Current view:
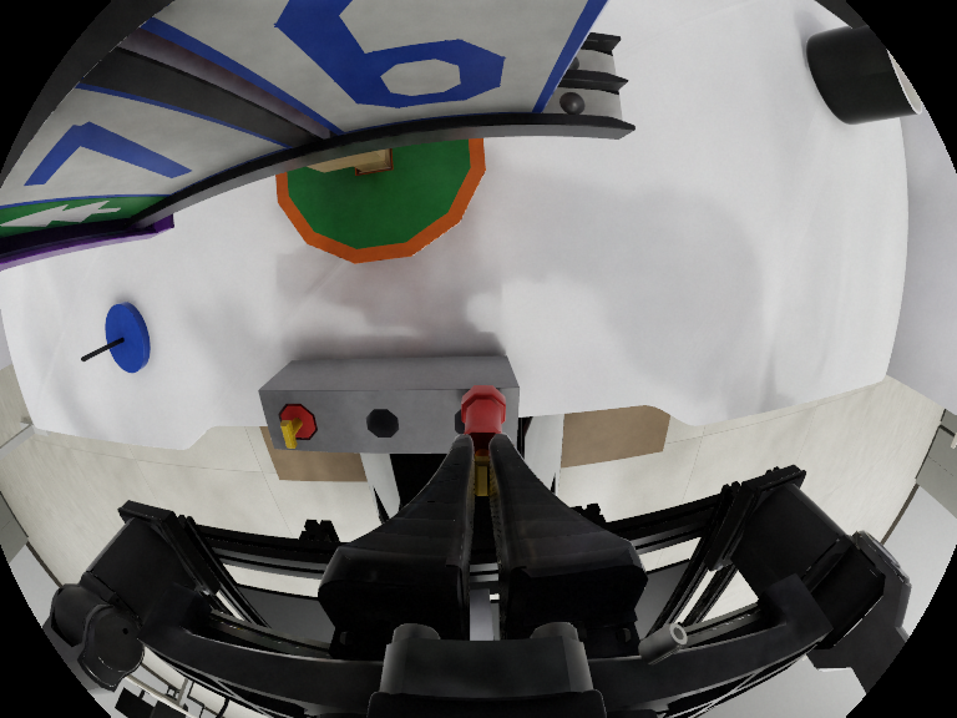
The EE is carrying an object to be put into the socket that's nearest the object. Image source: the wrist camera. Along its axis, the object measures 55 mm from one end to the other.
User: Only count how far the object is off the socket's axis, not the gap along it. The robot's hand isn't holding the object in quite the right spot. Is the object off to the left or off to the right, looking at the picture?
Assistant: It's off to the right.
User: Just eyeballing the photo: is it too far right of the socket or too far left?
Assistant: It's too far right.
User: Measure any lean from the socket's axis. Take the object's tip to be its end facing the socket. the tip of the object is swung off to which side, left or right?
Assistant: right
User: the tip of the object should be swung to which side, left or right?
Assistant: left
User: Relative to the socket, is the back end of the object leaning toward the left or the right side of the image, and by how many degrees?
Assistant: Toward the left side, 4 degrees
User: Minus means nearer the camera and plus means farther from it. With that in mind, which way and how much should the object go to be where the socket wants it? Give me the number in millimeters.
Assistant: +12.4 mm
